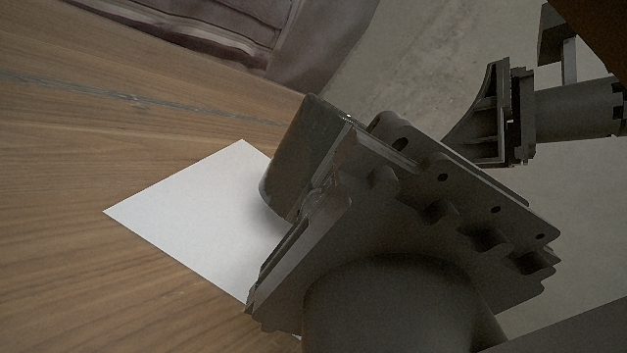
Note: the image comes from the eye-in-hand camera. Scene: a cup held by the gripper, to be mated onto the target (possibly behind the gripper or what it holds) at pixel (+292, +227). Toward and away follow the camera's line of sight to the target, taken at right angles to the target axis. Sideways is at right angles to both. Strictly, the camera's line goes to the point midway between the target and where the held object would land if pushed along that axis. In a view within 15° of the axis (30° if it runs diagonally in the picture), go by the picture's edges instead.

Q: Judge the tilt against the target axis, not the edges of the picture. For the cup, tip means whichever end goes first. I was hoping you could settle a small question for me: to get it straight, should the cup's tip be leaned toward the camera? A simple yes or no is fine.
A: No
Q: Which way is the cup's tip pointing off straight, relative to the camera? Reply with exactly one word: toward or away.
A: toward
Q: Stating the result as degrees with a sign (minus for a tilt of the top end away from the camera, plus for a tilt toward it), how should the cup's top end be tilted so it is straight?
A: +9°
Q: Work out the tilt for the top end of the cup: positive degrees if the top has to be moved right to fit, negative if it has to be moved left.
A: +5°
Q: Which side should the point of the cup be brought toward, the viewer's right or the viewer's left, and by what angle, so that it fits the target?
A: The viewer's left, 5°
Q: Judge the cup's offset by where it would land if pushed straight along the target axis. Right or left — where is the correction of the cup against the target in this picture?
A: Right
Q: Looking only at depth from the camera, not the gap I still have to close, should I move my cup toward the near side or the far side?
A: Toward the far side.
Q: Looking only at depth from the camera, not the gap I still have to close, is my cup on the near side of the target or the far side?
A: It's on the near side.
